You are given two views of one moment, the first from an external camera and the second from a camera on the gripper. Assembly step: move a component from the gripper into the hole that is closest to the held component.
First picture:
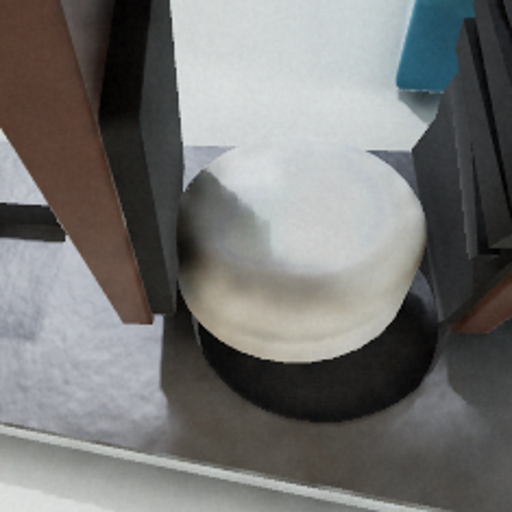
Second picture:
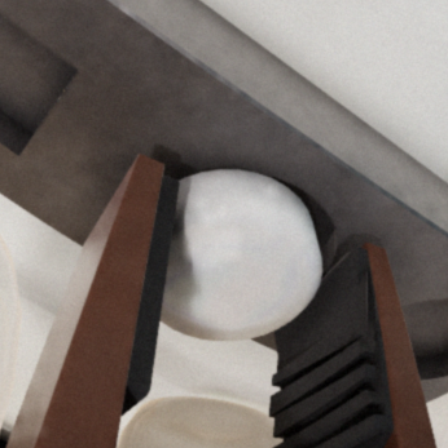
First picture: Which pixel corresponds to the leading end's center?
(286, 269)
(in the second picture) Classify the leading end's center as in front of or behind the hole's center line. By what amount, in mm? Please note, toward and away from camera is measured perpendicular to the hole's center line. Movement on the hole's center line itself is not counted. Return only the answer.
4.2 mm in front
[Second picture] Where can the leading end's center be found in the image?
(225, 240)
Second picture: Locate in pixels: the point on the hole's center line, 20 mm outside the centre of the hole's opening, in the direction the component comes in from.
(223, 327)
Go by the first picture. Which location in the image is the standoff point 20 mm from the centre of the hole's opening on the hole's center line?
(325, 227)
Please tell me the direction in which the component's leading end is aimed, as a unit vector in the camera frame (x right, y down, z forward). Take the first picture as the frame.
[0.11, 0.56, 0.82]
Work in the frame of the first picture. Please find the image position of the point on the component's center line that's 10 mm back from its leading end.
(295, 220)
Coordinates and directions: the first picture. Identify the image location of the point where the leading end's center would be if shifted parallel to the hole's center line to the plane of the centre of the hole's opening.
(286, 281)
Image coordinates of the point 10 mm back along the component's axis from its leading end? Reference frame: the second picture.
(228, 277)
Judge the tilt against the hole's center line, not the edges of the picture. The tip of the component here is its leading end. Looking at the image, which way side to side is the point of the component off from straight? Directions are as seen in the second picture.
Left
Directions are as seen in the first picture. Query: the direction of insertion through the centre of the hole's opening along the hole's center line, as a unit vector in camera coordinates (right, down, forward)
[0.22, 0.36, 0.91]
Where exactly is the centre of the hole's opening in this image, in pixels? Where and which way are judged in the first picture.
(314, 298)
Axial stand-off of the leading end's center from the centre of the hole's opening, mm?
3.9 mm
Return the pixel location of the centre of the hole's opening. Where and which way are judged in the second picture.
(239, 241)
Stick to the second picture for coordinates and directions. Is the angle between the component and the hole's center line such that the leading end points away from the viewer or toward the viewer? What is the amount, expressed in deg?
9.8° away
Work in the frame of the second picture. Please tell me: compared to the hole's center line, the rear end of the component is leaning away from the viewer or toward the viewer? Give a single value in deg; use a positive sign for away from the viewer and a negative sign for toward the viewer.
-9.8
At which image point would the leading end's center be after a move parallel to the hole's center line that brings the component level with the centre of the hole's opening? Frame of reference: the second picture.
(228, 224)
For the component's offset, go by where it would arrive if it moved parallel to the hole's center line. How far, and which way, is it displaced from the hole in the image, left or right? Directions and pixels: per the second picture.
2.6 mm left
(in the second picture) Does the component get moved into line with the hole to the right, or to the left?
right
